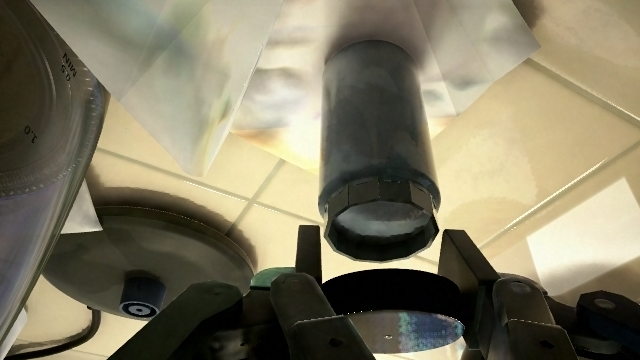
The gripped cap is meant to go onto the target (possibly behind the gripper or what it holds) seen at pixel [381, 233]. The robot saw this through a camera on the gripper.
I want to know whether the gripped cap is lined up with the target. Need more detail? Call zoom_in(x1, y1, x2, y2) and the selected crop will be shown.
zoom_in(260, 100, 500, 340)
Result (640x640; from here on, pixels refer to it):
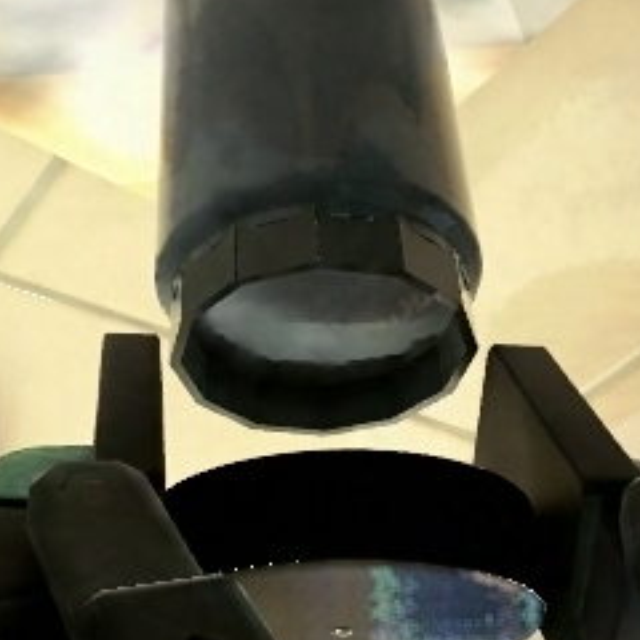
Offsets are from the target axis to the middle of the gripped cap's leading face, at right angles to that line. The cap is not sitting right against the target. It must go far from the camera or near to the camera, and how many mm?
Near to the camera, by 2 mm.
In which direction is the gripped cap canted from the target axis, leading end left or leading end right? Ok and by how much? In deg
0.8 degrees right
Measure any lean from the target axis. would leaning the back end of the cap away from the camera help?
no
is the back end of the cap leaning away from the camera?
yes
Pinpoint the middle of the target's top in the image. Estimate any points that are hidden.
(322, 356)
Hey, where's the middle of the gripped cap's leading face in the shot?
(335, 522)
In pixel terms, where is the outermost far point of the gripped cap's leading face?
(340, 581)
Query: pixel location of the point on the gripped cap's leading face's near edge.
(329, 447)
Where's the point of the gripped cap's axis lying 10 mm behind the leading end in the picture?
(340, 609)
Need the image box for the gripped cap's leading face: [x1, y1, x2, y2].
[144, 446, 532, 581]
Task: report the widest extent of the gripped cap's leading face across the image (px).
389
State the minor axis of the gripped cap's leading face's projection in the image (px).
134
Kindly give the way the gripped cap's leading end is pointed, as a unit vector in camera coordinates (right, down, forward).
[0.02, -0.84, 0.54]
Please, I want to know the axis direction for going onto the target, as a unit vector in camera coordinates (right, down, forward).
[0.02, -0.76, 0.65]
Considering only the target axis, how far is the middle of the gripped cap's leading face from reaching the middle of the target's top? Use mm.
22 mm
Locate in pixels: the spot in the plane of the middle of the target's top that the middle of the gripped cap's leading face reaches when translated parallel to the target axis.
(324, 364)
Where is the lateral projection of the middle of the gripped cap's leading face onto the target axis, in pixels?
(334, 514)
